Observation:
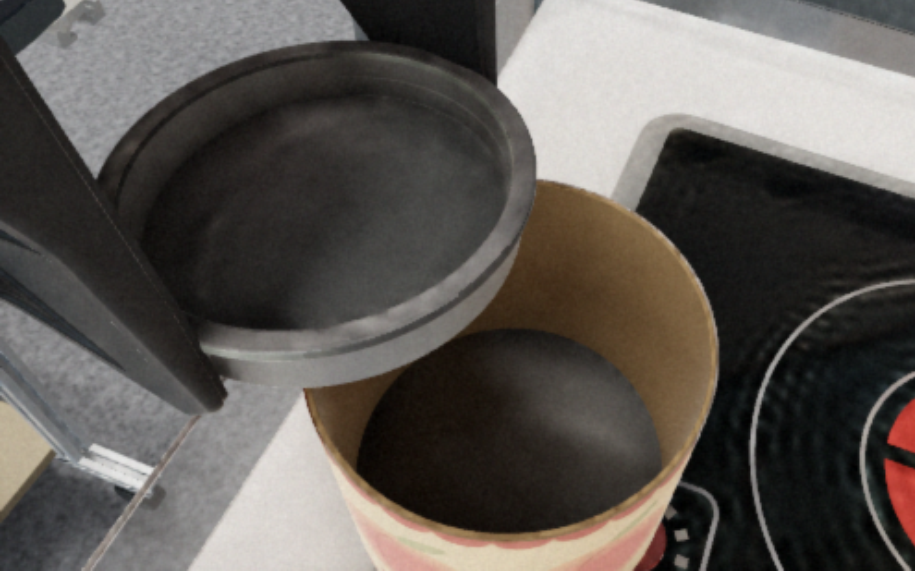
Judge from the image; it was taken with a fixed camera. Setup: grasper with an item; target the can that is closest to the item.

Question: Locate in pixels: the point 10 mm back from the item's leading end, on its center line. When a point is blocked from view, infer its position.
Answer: (323, 181)
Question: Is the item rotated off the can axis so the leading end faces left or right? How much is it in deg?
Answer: 2° right
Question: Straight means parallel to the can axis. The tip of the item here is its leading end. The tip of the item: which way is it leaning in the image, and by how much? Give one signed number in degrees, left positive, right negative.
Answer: -2°
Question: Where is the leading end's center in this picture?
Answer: (335, 224)
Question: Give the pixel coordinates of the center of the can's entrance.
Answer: (514, 333)
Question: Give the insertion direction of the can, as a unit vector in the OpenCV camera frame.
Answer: [-0.08, 0.64, 0.77]
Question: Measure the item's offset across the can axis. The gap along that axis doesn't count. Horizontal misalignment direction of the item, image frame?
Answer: left
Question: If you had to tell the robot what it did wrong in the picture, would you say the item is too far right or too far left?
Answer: I'd say it's too far left.
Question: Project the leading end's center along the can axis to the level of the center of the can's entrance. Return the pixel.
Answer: (338, 240)
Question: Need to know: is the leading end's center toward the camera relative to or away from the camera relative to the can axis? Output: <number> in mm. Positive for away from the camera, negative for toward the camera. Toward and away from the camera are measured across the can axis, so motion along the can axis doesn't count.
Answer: 22.5
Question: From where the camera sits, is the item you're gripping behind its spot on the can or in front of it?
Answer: Behind
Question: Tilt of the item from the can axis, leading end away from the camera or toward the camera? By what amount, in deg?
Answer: 4° toward
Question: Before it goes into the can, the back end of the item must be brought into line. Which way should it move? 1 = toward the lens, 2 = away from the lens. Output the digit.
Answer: 1
